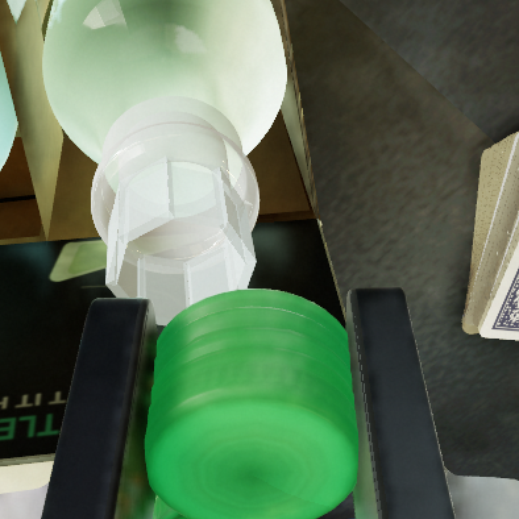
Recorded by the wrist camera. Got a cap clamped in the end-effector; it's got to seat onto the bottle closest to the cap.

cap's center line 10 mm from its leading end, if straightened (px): (263, 413)
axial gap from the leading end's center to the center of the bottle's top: 11.9 mm
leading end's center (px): (254, 355)
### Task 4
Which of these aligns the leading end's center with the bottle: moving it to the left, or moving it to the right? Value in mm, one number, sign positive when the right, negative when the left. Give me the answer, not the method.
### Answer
-8.3
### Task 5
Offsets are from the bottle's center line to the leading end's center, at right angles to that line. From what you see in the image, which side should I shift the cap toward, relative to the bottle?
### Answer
The left
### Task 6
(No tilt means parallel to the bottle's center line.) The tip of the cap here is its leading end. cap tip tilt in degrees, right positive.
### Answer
7
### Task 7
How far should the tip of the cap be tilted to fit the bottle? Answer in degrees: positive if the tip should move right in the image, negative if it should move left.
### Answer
-7°
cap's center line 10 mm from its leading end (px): (253, 416)
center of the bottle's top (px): (180, 272)
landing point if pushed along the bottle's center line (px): (244, 297)
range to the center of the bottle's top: 11.8 cm
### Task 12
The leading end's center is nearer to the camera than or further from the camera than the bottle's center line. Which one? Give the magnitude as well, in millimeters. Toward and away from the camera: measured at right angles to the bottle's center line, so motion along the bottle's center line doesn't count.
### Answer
5.5 mm further
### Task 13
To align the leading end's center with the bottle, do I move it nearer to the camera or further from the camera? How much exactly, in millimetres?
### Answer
5.5 mm nearer
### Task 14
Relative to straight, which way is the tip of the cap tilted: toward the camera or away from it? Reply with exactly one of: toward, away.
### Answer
toward
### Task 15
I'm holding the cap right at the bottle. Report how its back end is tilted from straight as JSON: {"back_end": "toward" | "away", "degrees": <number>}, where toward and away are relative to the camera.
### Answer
{"back_end": "away", "degrees": 2}
